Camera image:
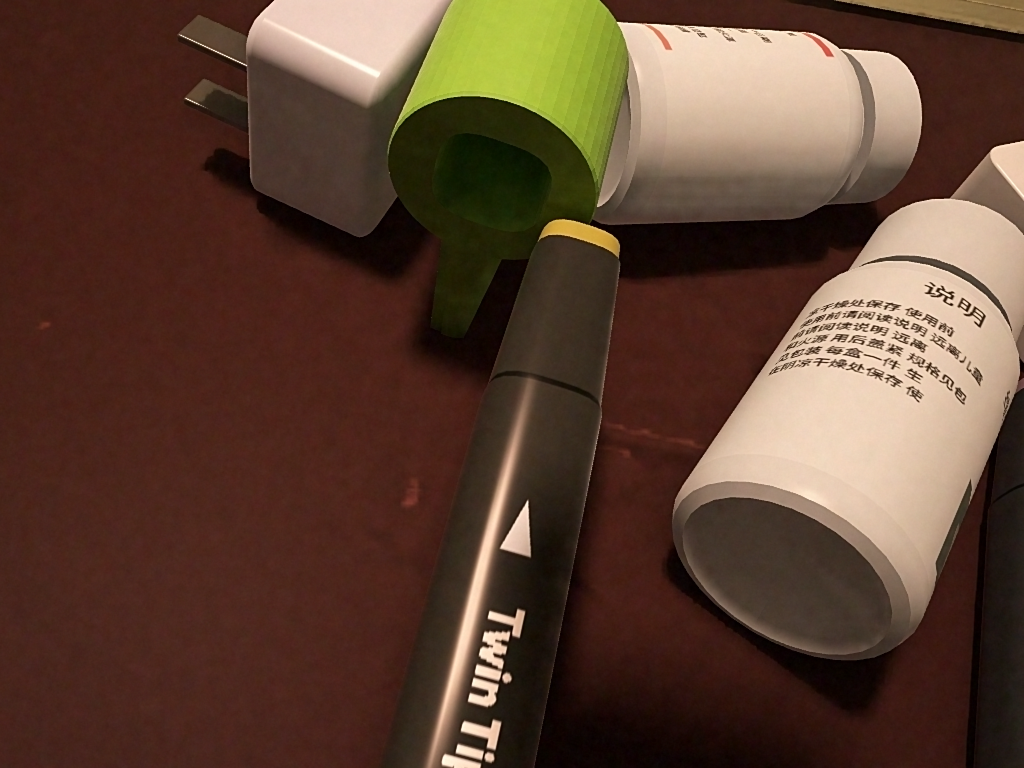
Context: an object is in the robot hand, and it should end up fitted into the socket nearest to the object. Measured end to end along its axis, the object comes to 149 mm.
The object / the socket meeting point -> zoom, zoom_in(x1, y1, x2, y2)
zoom_in(250, 0, 860, 610)
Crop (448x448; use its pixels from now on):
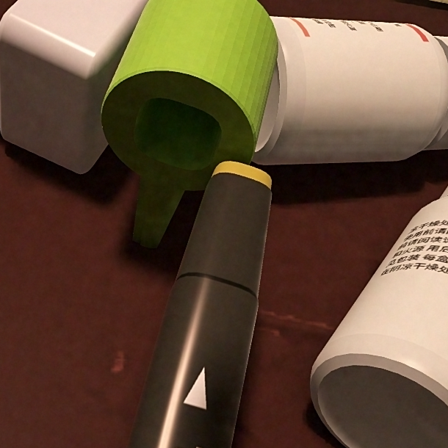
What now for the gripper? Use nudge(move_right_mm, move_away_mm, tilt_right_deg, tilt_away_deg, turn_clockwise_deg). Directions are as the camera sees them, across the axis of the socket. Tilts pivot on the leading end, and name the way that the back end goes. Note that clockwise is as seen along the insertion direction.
nudge(-13.7, -3.3, -1, -6, 0)
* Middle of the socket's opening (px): (176, 135)
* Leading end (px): (241, 180)
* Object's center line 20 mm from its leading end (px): (219, 271)
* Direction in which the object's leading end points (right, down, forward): [0.22, -0.85, 0.47]
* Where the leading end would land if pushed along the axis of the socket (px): (243, 169)
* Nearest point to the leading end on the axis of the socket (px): (173, 146)
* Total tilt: 6°
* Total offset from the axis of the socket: 14.1 mm
